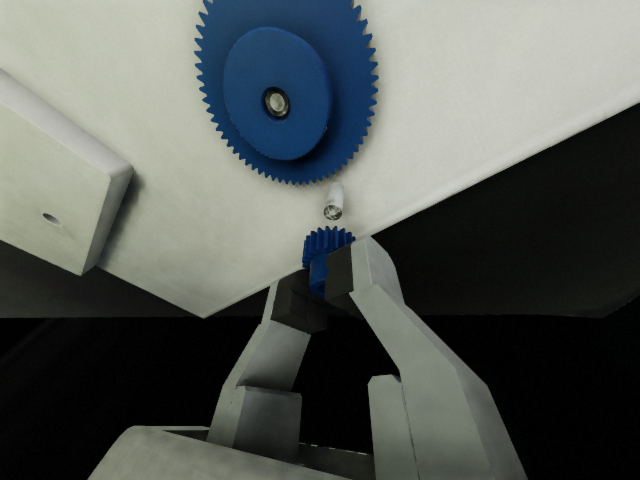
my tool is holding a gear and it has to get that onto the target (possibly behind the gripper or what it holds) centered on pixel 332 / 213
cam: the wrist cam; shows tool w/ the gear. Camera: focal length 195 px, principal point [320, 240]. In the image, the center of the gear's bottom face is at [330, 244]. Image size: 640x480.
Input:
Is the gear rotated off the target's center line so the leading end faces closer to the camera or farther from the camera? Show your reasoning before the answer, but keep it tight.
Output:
Leading end at [330, 244]
10 mm back along its center line: [330, 264]
If it were straight, that would be at [327, 262]
The difference has a component of 1.9 px farther from the camera
At about 1.75 px/mm, that's 1.9 / 1.75 = 1.1 mm
Its back end leans asin(1.1 / 10) = 6° that way, so its leading end points closer to the camera
Answer: closer

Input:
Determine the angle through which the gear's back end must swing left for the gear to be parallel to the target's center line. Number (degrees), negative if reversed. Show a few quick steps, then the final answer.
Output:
Leading end at [330, 244]
10 mm back along its center line: [330, 264]
If it were straight, that would be at [327, 262]
The difference has a component of 3.1 px right
At about 2.64 px/mm, that's 3.1 / 2.64 = 1.2 mm
Its back end leans asin(1.2 / 10) = 7° that way, so its leading end points left
Answer: 7

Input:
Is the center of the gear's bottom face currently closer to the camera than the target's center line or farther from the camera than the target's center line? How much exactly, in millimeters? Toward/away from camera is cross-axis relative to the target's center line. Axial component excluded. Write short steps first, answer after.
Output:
Leading end at [330, 244], target at [332, 213]
Gap along the axis ≈ 8.9 mm
Pushed straight on, it lands at [332, 230]
Its miss has a component of 17.2 px farther from the camera
Scale that way ≈ 1.86 px/mm
Offset = 17.2 / 1.86 = 9.2 mm
Answer: farther, 9.2 mm
